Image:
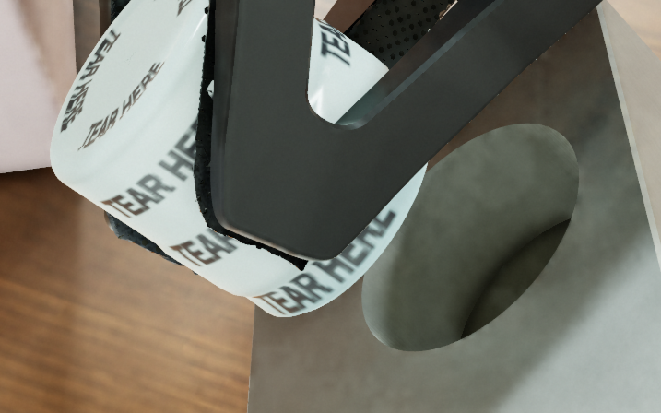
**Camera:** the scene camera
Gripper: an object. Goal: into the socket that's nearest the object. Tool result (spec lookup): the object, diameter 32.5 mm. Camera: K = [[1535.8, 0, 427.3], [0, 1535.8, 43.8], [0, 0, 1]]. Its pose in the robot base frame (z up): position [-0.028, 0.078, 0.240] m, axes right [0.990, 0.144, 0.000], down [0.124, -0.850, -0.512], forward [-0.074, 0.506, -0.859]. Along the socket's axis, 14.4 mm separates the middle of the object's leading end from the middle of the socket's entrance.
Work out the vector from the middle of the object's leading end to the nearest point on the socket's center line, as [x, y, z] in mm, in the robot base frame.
[5.0, 4.4, 3.3]
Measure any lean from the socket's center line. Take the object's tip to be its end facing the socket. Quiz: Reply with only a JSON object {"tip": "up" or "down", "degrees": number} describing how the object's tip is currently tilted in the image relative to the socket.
{"tip": "up", "degrees": 7}
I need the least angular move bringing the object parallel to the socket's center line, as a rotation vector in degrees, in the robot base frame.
[-2, 7, -3]
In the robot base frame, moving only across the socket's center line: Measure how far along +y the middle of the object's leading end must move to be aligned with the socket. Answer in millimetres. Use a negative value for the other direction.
4.4
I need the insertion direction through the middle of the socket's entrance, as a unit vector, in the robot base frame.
[0.66, -0.21, -0.72]
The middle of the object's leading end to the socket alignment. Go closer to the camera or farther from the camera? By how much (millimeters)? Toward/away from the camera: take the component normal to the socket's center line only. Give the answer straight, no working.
1.9 mm closer
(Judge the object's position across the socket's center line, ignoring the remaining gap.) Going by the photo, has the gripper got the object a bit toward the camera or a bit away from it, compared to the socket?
A bit away from the camera, 1.9 mm.
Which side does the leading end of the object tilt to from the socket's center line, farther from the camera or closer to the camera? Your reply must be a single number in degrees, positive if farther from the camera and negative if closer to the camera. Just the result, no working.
-3
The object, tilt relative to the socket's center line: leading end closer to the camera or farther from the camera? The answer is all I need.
closer
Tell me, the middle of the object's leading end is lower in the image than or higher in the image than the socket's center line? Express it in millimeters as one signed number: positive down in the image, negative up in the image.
7.2
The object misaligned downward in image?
Yes
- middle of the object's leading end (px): (346, 203)
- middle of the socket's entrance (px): (466, 232)
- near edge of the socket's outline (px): (529, 286)
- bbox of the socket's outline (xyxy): [361, 124, 578, 351]
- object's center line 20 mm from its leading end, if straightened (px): (233, 102)
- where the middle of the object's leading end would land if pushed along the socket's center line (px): (421, 270)
